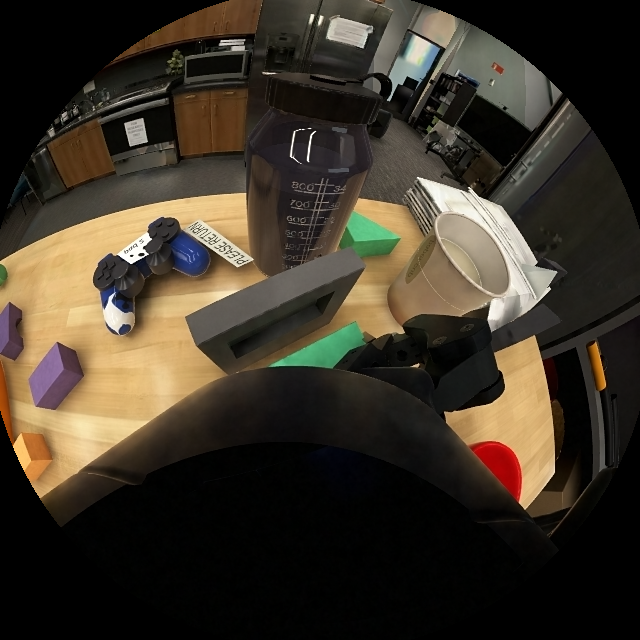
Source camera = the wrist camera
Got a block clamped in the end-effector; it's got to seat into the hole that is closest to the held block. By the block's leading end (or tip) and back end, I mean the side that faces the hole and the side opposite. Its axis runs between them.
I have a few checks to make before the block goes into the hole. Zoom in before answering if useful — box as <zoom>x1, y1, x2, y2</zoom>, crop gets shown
<zoom>170, 240, 390, 460</zoom>
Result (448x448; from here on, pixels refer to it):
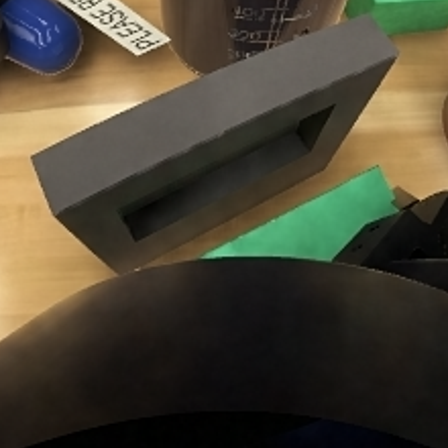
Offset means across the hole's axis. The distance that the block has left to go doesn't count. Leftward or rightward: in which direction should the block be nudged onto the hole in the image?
Leftward
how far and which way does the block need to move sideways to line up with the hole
9 mm left
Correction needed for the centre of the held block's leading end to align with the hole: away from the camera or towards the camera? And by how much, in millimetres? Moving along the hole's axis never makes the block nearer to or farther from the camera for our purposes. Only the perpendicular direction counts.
Hard to tell from this view: probably between 11 mm towards and 0 mm. I'd look again from closer, or from another side.
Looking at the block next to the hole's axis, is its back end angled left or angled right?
left
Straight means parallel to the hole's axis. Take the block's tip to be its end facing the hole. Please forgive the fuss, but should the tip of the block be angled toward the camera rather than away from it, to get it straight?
No
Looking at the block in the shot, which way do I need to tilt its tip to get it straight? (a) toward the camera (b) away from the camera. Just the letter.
b
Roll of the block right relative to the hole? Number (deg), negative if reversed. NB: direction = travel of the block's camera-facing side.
-25.0
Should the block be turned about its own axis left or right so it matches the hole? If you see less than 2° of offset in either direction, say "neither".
right
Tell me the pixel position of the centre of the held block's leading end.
(283, 218)
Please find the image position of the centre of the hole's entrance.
(229, 176)
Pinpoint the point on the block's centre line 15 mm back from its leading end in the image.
(302, 257)
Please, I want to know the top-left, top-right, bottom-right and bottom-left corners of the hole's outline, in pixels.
(115, 210), (336, 103), (310, 152), (135, 242)
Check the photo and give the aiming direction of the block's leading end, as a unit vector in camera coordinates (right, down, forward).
[-0.45, -0.88, 0.17]
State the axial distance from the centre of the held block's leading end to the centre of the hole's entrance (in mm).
21 mm
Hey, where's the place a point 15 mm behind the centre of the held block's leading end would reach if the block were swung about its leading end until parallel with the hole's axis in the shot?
(306, 255)
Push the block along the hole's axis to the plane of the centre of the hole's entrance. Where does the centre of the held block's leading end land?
(253, 169)
